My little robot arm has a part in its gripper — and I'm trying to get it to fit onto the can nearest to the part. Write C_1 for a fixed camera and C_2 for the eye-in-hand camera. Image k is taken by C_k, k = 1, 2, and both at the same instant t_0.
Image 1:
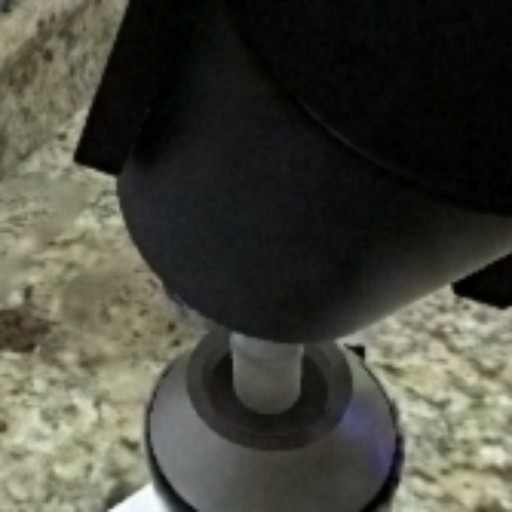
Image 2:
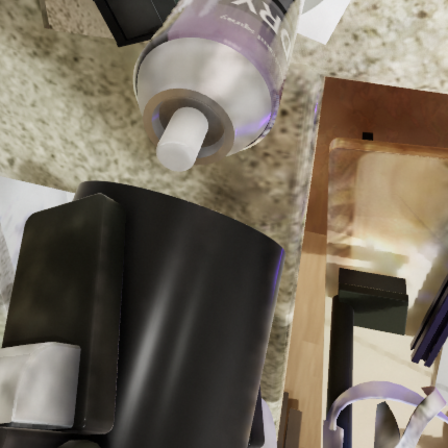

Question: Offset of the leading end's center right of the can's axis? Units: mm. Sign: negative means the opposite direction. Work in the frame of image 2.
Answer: +8
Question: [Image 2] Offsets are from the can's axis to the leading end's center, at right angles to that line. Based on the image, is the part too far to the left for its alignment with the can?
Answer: No
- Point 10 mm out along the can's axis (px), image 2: (162, 181)
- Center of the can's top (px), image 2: (173, 157)
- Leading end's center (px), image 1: (274, 185)
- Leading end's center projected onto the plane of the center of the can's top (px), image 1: (274, 286)
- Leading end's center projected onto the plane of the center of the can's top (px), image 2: (206, 152)
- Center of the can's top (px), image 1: (266, 334)
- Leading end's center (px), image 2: (179, 221)
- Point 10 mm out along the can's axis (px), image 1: (265, 299)
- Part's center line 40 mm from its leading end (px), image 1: (419, 29)
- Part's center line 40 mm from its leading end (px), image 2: (120, 415)
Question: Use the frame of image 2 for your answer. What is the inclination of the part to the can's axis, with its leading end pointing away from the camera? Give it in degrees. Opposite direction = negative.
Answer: -28
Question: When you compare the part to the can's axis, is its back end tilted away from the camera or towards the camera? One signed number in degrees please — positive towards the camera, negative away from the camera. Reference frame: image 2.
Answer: -28
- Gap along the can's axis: 25 mm
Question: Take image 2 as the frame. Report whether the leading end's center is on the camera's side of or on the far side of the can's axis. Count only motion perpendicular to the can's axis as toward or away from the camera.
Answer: Camera's side
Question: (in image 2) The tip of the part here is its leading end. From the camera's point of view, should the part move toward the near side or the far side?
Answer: Toward the far side.
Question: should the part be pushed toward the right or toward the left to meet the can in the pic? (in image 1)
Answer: toward the left
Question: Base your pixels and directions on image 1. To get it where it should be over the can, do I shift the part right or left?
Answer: left
